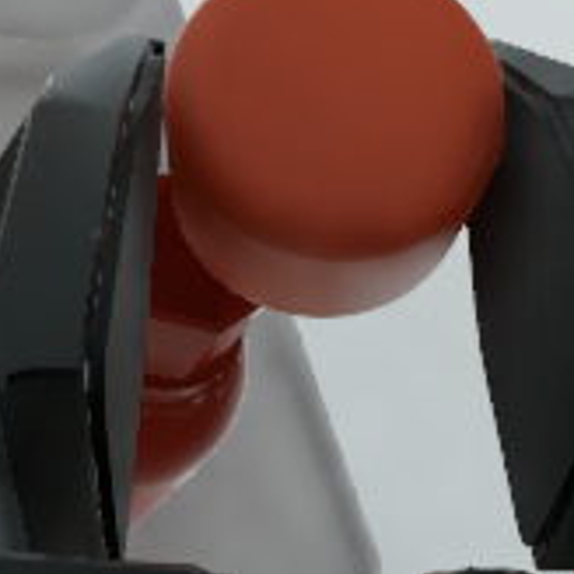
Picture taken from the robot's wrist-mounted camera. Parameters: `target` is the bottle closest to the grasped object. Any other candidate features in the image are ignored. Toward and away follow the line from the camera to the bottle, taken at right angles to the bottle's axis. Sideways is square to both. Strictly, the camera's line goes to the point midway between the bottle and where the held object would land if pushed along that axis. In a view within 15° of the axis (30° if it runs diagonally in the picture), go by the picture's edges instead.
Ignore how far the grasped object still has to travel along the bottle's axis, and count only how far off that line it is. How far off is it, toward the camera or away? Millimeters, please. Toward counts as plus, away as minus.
+10.0 mm
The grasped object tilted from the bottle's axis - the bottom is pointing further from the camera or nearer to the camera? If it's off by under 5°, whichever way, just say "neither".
Further
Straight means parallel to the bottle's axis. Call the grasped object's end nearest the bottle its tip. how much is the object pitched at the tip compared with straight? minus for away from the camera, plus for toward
-21°
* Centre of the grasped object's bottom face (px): (319, 176)
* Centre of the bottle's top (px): (191, 249)
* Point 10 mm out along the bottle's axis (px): (218, 210)
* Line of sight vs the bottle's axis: 37°
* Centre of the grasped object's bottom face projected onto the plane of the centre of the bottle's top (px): (198, 331)
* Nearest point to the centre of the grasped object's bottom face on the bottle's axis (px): (303, 84)
